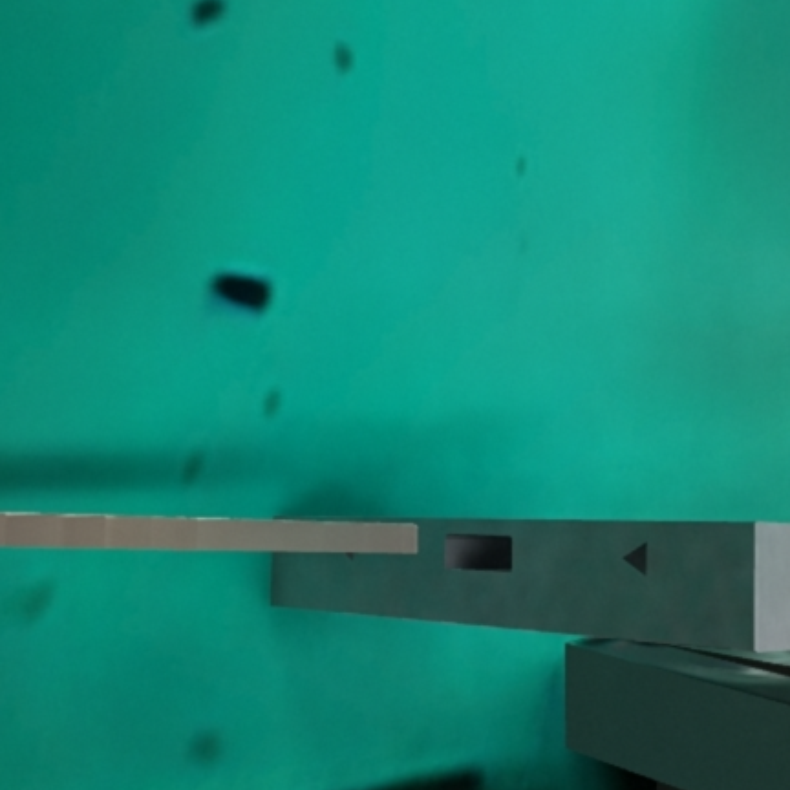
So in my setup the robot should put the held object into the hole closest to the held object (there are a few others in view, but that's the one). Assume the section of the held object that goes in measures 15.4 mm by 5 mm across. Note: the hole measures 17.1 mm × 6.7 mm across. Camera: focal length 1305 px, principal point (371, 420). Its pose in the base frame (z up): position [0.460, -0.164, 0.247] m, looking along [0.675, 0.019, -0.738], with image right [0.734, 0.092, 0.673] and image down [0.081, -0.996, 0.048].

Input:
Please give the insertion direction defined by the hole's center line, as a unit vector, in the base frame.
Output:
[1.00, 0.00, 0.00]
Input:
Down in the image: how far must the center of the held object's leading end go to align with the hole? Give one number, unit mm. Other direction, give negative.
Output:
2.3
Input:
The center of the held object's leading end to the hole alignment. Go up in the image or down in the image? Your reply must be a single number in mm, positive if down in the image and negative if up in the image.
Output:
2.3
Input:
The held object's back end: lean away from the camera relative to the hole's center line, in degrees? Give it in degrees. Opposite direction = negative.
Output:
14
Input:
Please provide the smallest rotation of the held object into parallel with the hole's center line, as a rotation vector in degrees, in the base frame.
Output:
[0, 14, -2]
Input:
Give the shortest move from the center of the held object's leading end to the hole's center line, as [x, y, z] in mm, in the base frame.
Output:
[0.0, -2.5, -2.3]
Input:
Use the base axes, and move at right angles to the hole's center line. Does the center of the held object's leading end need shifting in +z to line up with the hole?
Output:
No
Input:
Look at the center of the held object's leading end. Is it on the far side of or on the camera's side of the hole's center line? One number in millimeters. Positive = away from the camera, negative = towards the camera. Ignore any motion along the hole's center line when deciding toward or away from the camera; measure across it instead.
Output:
-2.6
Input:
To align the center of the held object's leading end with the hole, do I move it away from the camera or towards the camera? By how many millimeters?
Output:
Away, 2.6 mm
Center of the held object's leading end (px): (399, 537)
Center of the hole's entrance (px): (477, 552)
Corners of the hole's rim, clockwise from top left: (445, 533), (512, 535), (511, 572), (444, 568)
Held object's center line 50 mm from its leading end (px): (121, 531)
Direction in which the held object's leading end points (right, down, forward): [0.88, 0.06, 0.47]
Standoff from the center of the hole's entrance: 23.1 mm
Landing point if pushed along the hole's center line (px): (488, 540)
